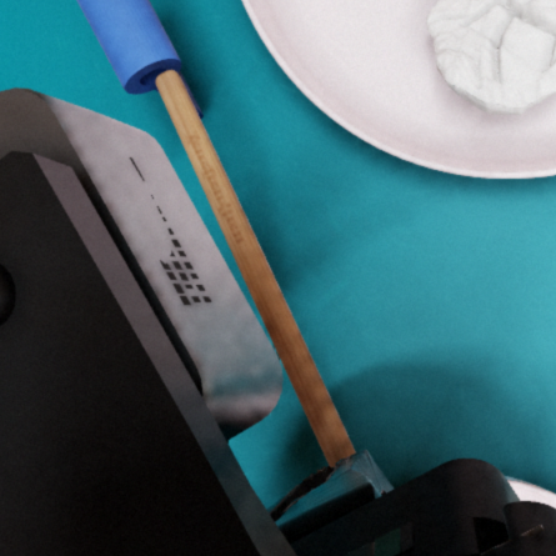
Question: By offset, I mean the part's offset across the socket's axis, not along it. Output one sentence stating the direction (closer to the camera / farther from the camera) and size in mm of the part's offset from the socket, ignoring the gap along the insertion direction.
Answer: The part is 3.9 mm closer to the camera.
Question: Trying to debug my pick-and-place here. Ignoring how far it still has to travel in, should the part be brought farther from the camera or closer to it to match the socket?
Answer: Farther
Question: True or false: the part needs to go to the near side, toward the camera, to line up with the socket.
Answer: False
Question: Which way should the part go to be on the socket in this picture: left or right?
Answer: left
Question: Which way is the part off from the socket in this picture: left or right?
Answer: right
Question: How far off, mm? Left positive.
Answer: -3.2 mm
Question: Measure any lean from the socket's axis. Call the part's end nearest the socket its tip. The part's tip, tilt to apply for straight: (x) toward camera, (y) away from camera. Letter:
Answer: x
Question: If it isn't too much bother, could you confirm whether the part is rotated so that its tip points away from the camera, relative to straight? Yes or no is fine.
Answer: Yes
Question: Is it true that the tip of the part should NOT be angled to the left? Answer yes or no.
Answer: no
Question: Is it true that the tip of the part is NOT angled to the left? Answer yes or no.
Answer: yes
